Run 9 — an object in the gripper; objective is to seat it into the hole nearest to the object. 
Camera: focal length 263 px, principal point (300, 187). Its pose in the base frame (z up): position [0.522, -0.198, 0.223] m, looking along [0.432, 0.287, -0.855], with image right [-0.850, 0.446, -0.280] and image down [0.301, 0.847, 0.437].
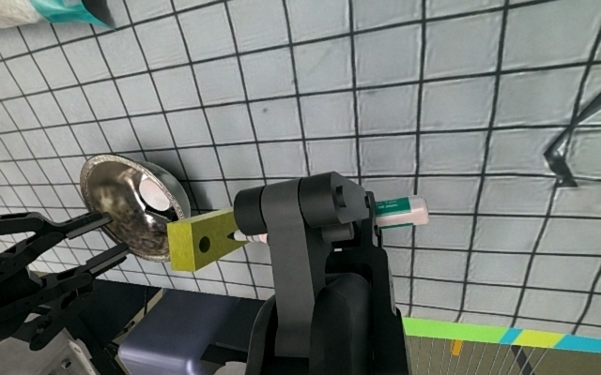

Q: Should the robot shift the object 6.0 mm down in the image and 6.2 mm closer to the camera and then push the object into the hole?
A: No. That move goes the wrong way. Tilt the object's back end 7° down in the image, pivoting on its leading end. Move the object 6.0 mm down in the image and 6.2 mm farther from the camera. Then push it straight in.
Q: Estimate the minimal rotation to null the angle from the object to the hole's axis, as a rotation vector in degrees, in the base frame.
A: [1, 3, -7]
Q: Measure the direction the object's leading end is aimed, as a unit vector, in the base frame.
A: [0.99, -0.16, 0.05]
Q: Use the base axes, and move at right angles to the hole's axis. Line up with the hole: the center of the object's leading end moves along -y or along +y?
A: +y
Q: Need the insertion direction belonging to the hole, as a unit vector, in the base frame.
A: [0.96, -0.28, 0.00]
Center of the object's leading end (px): (227, 236)
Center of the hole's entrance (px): (204, 244)
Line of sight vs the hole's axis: 51°
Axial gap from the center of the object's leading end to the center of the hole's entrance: 24.4 mm
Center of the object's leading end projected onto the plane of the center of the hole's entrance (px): (200, 236)
